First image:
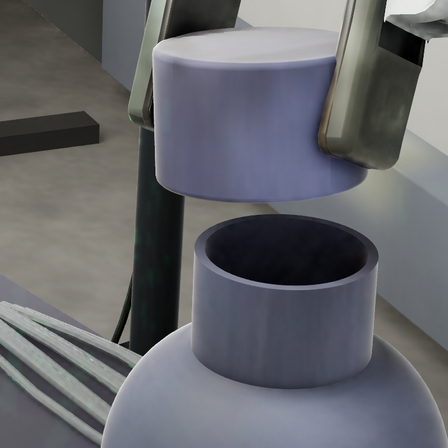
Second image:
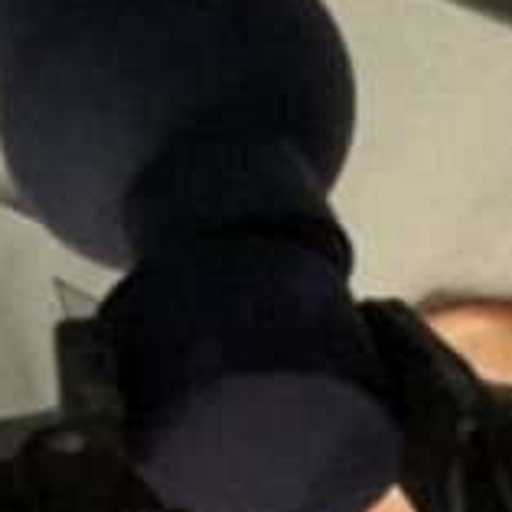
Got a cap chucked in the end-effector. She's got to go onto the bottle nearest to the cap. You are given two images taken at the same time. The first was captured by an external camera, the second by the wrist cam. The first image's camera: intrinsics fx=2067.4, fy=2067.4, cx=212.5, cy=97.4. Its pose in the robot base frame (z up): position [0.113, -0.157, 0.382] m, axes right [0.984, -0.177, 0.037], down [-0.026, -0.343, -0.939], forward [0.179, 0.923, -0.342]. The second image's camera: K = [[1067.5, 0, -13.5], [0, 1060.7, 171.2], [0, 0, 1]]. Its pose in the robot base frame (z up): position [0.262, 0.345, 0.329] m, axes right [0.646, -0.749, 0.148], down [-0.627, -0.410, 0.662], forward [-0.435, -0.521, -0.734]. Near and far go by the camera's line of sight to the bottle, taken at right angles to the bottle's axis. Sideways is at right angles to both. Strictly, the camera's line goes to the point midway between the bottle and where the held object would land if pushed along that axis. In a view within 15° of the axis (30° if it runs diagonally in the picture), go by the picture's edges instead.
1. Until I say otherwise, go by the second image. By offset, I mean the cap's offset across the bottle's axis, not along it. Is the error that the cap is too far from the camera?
No
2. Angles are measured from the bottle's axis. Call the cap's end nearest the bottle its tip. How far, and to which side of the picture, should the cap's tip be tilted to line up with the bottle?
5° to the left
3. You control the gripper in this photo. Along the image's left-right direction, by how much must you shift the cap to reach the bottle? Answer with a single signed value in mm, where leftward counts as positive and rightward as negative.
-7.4 mm
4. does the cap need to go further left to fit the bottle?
no
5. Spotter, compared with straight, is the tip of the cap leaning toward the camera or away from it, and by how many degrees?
Away from the camera, 7°
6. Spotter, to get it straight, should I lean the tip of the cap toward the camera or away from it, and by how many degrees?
Toward the camera, 7°
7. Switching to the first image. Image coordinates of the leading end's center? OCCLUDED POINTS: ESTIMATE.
(261,178)
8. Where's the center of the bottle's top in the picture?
(286,250)
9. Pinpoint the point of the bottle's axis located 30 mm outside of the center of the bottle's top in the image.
(294,108)
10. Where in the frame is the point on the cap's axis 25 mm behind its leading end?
(259,55)
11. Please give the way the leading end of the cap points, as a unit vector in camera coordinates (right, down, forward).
[0.02, 0.98, 0.20]
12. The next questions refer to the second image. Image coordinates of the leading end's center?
(220,331)
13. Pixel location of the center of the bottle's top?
(250,286)
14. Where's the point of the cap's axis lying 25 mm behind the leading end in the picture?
(252,459)
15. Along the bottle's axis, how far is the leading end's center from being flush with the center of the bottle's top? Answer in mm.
11.7 mm
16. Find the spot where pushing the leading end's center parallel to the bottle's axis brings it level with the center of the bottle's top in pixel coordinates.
(199,278)
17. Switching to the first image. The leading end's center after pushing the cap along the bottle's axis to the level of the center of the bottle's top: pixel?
(259,231)
